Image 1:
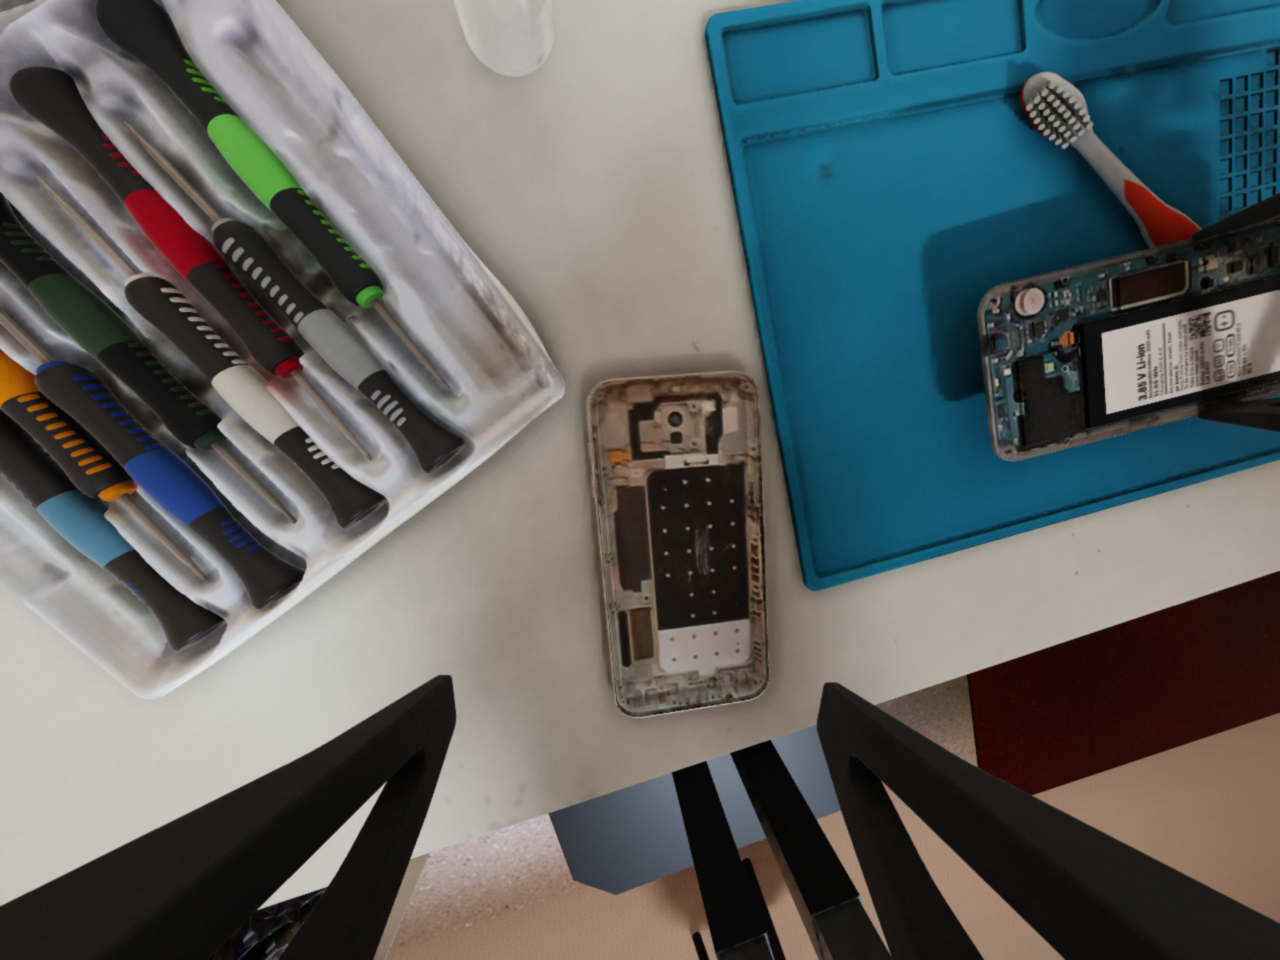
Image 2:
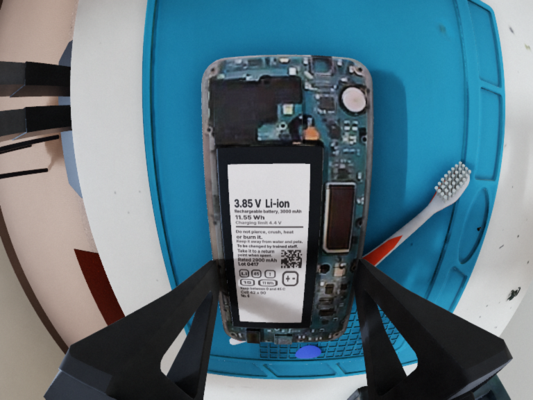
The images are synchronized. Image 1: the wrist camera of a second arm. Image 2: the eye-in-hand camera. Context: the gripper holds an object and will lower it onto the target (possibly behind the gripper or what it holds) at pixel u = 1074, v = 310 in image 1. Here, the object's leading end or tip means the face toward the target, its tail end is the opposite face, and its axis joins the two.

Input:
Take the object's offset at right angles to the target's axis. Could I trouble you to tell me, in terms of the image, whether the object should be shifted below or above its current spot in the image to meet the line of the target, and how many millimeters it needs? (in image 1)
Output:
Above, 18 mm
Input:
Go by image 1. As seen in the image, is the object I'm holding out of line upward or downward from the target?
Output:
downward
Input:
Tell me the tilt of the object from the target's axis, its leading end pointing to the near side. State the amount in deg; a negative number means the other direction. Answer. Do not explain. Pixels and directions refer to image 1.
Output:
-3
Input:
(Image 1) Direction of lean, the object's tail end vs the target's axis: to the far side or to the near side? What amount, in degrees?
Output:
3 deg to the near side
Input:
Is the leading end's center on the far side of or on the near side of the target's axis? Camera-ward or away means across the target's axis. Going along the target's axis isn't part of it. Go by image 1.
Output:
Far side
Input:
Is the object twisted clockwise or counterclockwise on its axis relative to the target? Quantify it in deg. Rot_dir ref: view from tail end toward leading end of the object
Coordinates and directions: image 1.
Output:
1 deg counterclockwise
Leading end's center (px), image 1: (1152, 339)
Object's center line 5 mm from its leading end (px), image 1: (1169, 337)
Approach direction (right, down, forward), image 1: [-0.12, -0.14, 0.98]
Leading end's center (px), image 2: (288, 227)
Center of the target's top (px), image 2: (321, 203)
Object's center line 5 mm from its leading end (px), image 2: (288, 232)
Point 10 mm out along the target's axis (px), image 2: (324, 209)
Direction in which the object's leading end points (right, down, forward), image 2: [0.06, -0.26, 0.96]
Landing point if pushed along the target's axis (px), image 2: (287, 208)
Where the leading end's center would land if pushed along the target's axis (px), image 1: (1082, 349)
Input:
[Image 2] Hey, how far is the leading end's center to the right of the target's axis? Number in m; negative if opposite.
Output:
-0.018
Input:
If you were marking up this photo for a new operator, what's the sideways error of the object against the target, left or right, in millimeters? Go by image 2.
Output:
Left, 18 mm
